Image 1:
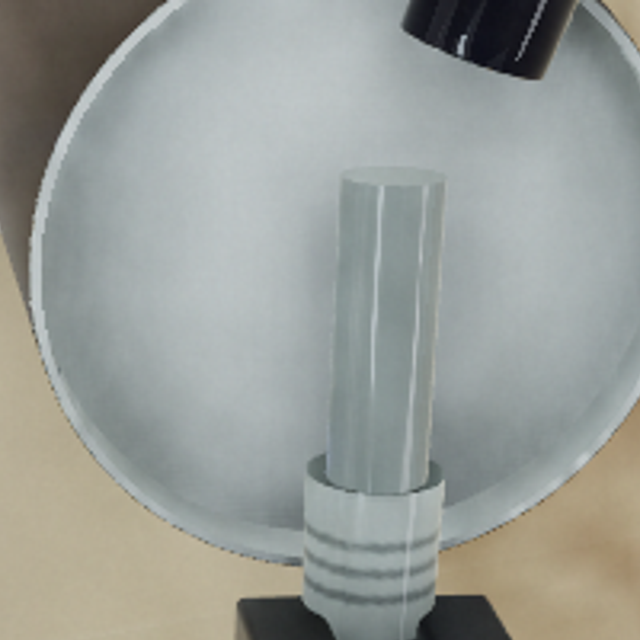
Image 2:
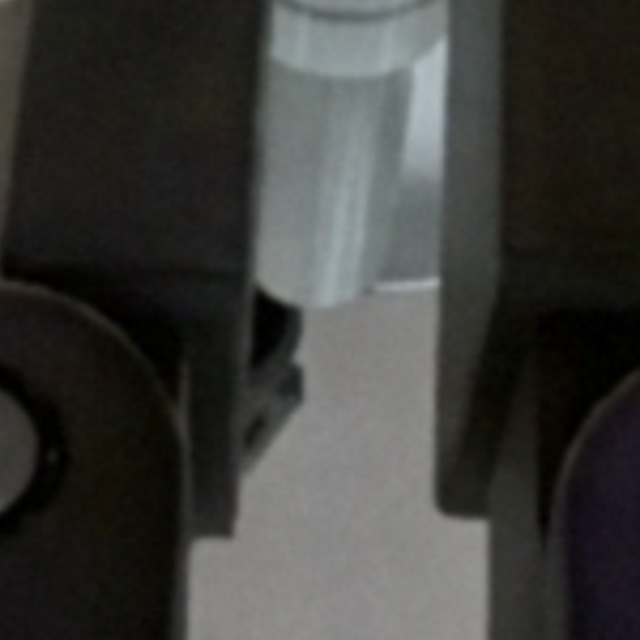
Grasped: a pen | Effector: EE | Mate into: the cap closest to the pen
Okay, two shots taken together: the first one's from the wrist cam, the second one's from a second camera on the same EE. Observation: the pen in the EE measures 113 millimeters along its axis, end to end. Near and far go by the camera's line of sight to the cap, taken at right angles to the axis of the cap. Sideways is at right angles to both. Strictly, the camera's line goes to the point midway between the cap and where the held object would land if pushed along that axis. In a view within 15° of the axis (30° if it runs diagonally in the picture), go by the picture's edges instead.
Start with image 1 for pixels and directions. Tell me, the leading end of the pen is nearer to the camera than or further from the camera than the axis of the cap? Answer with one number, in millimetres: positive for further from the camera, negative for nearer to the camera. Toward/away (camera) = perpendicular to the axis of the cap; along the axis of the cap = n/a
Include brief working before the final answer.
Image 1: leading end at (393, 175), cap at (470, 54)
Image 2: leading end at (313, 241), cap at (211, 302)
Let g be the gap along the axis, d the offset away from image 1's camera, and s the offset to the right in image 1
s ≈ -2.1 mm
In image 1 it looks 11.4 mm out along the axis: 0.99 g - 0.11 d = 11.4
In image 2 it looks 6.4 mm out along the axis: 0.59 g + 0.61 d - 0.53 s = 6.4
Solving: g = 11.3 mm, d = -2.2 mm
=> -2.2
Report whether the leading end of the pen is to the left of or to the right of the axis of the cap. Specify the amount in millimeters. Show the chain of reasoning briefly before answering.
Leading end at (393, 175), cap at (470, 54)
Gap along the axis ≈ 11.2 mm
Pushed straight in, it lands at (445, 48)
Its miss has a component of 25.6 px to the left
Scale that way ≈ 12.2 px/mm
Offset = 25.6 / 12.2 = 2.1 mm
=> 2.1 mm left
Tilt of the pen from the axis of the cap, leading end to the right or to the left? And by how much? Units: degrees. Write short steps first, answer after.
Leading end at (393, 175)
30 mm back along its center line: (374, 507)
If it were straight, that would be at (268, 484)
The difference has a component of 106.9 px to the right
At about 11.14 px/mm, that's 106.9 / 11.14 = 9.6 mm
Its rear end leans asin(9.6 / 30) = 19° that way, so its leading end points to the left
=> 19° left
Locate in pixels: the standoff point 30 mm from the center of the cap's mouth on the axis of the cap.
(337, 375)
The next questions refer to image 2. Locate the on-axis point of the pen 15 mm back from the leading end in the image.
(328, 105)
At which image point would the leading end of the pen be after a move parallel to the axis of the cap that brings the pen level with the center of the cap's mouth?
(249, 333)
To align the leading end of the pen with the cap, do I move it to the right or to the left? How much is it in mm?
3.1 mm left
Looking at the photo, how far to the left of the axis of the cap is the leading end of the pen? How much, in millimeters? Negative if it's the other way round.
-3.1
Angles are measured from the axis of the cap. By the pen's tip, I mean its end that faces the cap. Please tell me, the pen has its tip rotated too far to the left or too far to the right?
Too far to the right.
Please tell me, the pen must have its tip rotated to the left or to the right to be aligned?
To the left.
